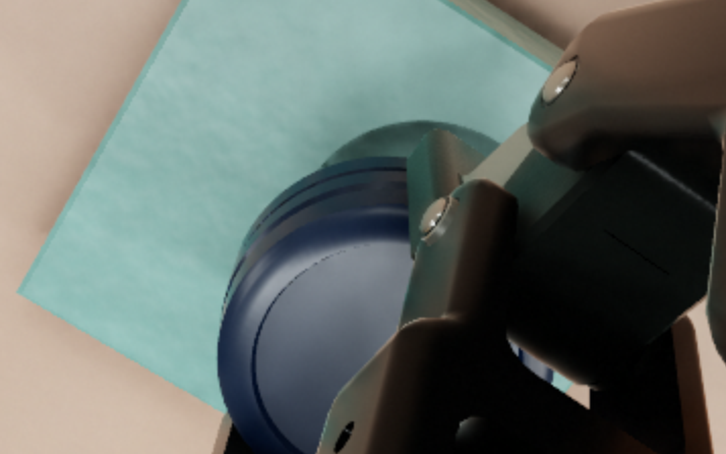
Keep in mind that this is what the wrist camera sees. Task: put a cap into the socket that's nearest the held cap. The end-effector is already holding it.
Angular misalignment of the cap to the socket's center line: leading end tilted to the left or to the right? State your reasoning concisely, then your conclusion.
Leading end at (382,297)
10 mm back along its center line: (385,330)
If it were straight, that would be at (375,333)
The difference has a component of 9.3 px to the right
At about 7.14 px/mm, that's 9.3 / 7.14 = 1.3 mm
Its back end leans asin(1.3 / 10) = 7° that way, so its leading end points to the left
=> Left

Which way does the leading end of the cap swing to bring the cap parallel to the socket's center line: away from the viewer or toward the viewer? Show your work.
If it were straight, the cap would be seen about 30° from end-on
It's seen about 27° from end-on
Its back end leans 30 - 27 = 3° toward the viewer, so its leading end points away from the viewer
=> Toward

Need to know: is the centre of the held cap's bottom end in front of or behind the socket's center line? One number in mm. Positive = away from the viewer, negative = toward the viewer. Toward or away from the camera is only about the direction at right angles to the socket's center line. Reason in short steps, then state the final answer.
Leading end at (382,297), socket at (425,244)
Gap along the axis ≈ 30.1 mm
Pushed straight in, it lands at (400,213)
Its miss has a component of 26.2 px toward the viewer
Scale that way ≈ 5.09 px/mm
Offset = 26.2 / 5.09 = 5.1 mm
=> -5.1

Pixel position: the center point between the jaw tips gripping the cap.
(386,307)

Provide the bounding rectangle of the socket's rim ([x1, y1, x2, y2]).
[296, 120, 557, 357]

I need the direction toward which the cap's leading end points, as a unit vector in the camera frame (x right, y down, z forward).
[-0.05, -0.29, 0.96]

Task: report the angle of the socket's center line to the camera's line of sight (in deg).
27

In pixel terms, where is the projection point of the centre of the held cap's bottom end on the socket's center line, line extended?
(412,333)
